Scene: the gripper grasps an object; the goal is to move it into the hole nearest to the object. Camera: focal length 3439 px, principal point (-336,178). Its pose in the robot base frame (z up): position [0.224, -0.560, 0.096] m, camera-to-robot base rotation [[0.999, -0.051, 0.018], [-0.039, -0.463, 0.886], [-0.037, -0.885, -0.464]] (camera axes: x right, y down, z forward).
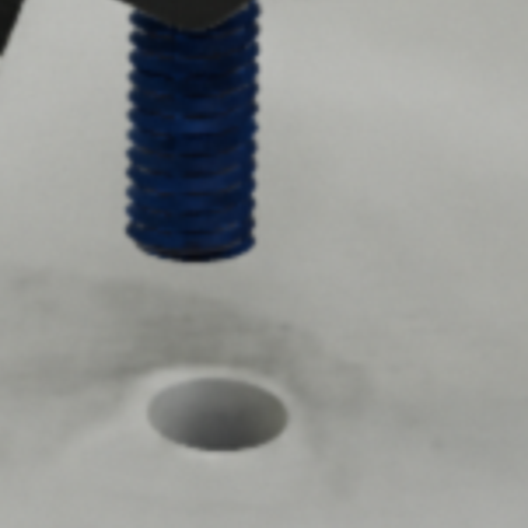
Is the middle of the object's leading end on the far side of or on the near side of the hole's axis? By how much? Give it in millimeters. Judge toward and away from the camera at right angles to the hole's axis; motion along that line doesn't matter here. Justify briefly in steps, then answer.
Lower end at (189,239), hole at (217,412)
Gap along the axis ≈ 12.9 mm
Pushed straight in, it lands at (183,414)
Its miss has a component of 4.1 px to the near side
Scale that way ≈ 8.08 px/mm
Offset = 4.1 / 8.08 = 0.5 mm
Final answer: Near side, 0.5 mm
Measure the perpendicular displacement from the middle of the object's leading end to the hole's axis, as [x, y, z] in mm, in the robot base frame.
[2.2, 0.1, 0.0]
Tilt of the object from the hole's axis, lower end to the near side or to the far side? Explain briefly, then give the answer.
Lower end at (189,239)
10 mm back along its center line: (192,89)
If it were straight, that would be at (195,97)
The difference has a component of 8.8 px to the far side
At about 7.16 px/mm, that's 8.8 / 7.16 = 1.2 mm
Its top leans asin(1.2 / 10) = 7° that way, so its lower end points to the near side
Final answer: Near side
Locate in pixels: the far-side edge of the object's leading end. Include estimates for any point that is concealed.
(191,216)
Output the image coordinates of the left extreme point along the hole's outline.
(147,408)
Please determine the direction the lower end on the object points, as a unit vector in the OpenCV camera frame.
[0.04, 0.94, 0.35]
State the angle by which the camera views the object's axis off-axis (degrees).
68 deg
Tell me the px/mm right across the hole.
15.6
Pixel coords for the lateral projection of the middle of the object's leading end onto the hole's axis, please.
(224,237)
